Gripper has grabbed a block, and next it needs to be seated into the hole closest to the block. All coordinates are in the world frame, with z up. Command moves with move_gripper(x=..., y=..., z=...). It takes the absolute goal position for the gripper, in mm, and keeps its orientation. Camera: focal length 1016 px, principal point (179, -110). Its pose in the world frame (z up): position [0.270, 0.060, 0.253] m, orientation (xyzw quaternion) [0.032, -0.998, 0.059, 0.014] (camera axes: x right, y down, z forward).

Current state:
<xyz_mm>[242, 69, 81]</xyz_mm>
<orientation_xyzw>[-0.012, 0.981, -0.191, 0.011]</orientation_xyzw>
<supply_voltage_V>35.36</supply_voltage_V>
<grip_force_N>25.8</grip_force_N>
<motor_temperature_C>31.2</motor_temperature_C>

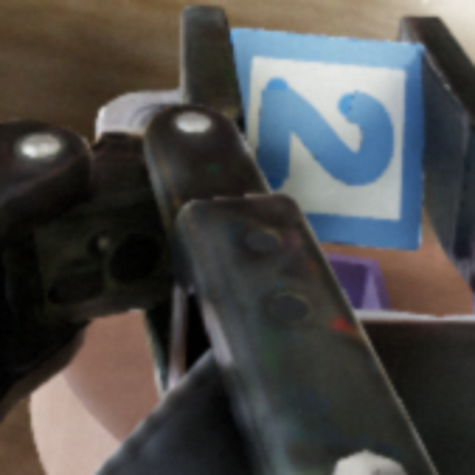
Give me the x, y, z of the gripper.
[242, 69, 81]

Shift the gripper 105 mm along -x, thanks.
move_gripper(x=137, y=69, z=81)

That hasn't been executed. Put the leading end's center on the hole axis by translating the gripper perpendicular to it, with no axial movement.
move_gripper(x=242, y=69, z=81)
